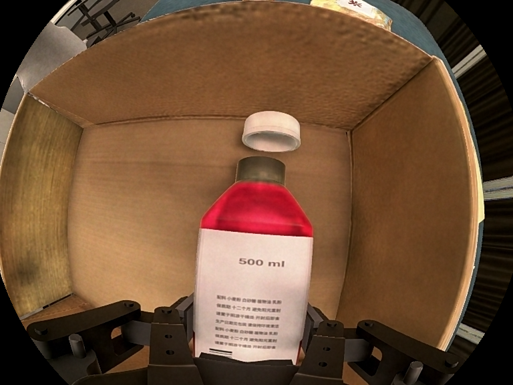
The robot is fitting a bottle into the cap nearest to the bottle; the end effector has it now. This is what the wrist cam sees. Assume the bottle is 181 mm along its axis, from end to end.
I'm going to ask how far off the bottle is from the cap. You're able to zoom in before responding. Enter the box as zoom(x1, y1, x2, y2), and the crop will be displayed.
zoom(110, 120, 350, 360)
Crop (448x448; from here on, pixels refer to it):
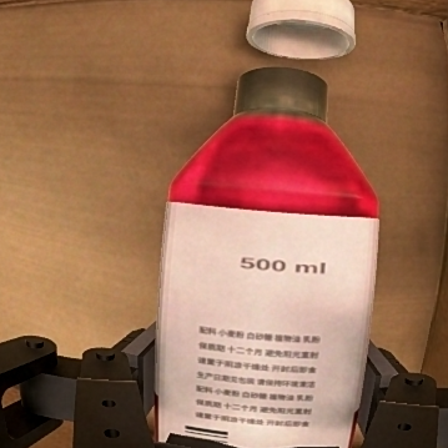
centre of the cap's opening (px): [300, 42]
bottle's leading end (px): [282, 87]
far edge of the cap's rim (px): [298, 58]
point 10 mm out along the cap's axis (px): [298, 67]
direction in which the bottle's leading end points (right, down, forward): [0.08, -0.96, 0.27]
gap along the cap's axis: 17.4 mm
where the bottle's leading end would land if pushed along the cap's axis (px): [286, 45]
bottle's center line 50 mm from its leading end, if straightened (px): [271, 218]

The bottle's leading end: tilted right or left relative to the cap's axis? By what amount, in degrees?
left, 0.6°

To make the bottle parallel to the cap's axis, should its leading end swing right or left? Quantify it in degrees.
right, 0.6°

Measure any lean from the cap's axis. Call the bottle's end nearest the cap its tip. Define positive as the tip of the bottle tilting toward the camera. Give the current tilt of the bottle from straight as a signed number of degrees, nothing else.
-9.7

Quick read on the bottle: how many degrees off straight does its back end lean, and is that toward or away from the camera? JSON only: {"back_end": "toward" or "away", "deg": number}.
{"back_end": "toward", "deg": 9.7}

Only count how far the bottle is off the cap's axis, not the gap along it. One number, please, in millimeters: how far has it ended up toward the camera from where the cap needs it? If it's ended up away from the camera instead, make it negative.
-4.4 mm

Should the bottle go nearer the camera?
Yes

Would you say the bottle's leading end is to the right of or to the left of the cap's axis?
left

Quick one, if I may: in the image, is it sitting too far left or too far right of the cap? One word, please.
left
